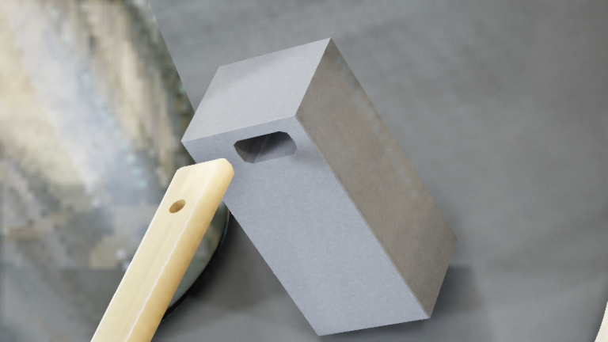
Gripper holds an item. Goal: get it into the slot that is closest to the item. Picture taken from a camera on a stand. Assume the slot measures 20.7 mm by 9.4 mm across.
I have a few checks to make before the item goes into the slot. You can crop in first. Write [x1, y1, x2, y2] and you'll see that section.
[60, 42, 360, 342]
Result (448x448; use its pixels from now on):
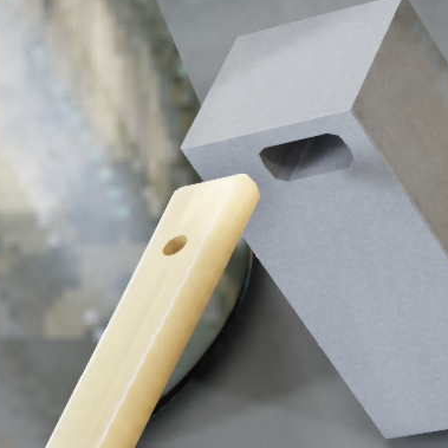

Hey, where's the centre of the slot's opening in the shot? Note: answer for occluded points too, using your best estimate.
(307, 157)

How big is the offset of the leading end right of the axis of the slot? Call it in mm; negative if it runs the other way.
-12.9

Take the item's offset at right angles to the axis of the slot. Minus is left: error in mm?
-12.9 mm

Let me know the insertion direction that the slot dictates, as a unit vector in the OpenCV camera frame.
[0.30, -0.67, 0.68]

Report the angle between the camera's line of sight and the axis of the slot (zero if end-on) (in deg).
47 degrees

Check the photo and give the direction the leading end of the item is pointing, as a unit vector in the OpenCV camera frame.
[0.31, -0.67, 0.68]

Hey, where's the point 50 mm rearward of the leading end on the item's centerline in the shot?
(128, 368)

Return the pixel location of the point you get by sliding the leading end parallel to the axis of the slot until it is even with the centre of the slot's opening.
(243, 142)

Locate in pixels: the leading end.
(219, 188)

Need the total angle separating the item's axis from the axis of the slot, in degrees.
1 degree
